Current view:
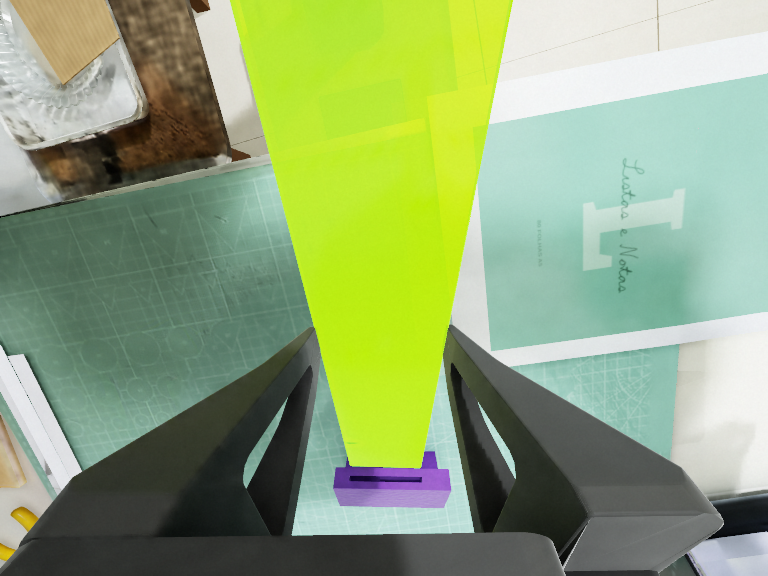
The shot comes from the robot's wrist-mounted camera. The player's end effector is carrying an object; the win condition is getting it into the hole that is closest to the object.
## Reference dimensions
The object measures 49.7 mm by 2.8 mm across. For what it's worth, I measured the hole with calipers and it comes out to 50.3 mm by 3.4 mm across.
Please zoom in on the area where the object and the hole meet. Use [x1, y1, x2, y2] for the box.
[280, 300, 510, 530]
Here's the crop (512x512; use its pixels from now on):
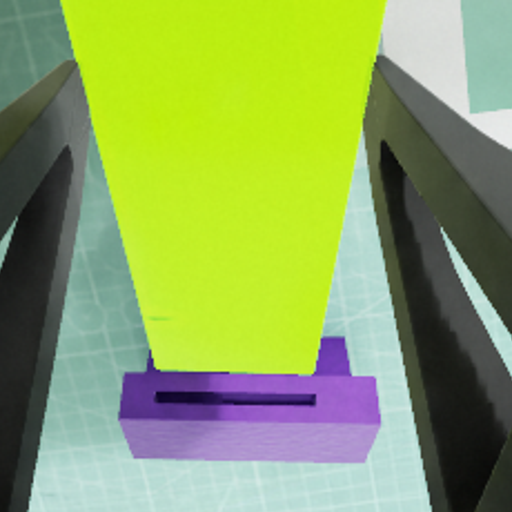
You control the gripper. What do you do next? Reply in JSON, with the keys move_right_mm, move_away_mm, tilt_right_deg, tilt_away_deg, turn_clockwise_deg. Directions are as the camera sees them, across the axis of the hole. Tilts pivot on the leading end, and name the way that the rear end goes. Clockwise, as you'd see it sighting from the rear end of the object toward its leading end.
{"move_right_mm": 0.0, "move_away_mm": -7.4, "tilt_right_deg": 0, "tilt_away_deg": 1, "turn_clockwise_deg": -1}
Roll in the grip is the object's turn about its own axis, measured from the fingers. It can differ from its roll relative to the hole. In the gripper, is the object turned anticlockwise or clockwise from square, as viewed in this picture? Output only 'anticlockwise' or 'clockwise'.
clockwise
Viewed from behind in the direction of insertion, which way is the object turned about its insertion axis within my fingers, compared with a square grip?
Clockwise
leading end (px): [234, 367]
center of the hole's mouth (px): [235, 398]
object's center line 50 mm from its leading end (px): [232, 301]
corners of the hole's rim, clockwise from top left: [155, 391], [315, 393], [316, 406], [154, 403]
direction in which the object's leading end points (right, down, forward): [0.01, 0.74, 0.67]
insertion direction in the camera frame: [0.01, 0.75, 0.66]
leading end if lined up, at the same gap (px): [235, 394]
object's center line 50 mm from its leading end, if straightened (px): [233, 299]
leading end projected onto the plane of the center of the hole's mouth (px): [234, 372]
